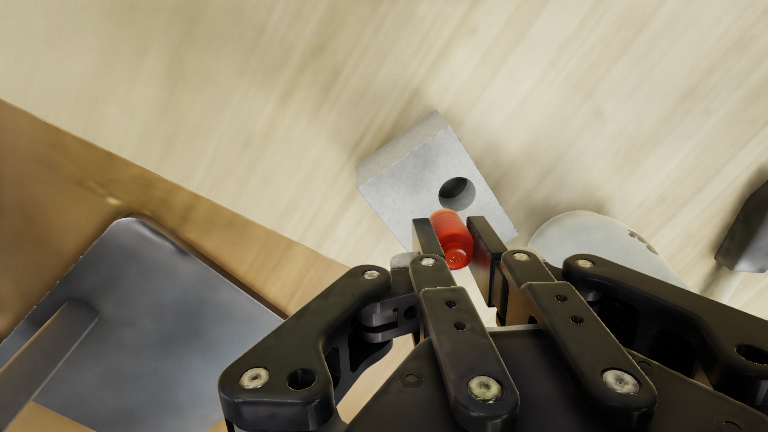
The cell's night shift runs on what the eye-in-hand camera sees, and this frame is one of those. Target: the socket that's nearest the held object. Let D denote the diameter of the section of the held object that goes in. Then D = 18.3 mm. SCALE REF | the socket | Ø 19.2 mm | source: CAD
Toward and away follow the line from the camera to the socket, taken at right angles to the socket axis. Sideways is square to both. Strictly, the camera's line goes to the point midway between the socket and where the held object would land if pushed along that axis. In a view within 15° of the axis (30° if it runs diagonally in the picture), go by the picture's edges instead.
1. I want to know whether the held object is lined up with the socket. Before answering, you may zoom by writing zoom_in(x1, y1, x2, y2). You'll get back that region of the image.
zoom_in(380, 130, 530, 280)
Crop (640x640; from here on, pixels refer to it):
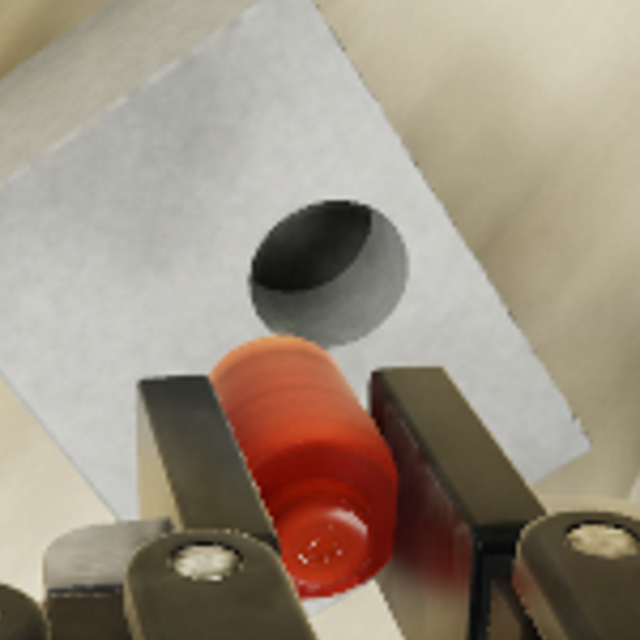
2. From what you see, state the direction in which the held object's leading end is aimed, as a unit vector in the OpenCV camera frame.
[-0.03, -0.47, 0.88]
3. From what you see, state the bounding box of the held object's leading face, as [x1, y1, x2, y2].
[199, 333, 346, 462]
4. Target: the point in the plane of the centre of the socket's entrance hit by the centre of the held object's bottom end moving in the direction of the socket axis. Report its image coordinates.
[230, 306]
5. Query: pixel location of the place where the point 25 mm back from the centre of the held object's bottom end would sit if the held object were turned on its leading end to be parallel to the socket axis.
[328, 521]
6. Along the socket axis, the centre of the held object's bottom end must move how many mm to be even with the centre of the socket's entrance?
23.8 mm
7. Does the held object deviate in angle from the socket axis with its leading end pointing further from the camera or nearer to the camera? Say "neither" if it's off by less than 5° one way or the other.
neither
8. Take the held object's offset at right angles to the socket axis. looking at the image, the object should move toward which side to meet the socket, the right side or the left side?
the right side
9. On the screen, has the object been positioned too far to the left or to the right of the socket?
It has been positioned too far to the left.
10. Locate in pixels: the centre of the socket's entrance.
[328, 276]
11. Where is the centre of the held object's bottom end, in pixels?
[272, 398]
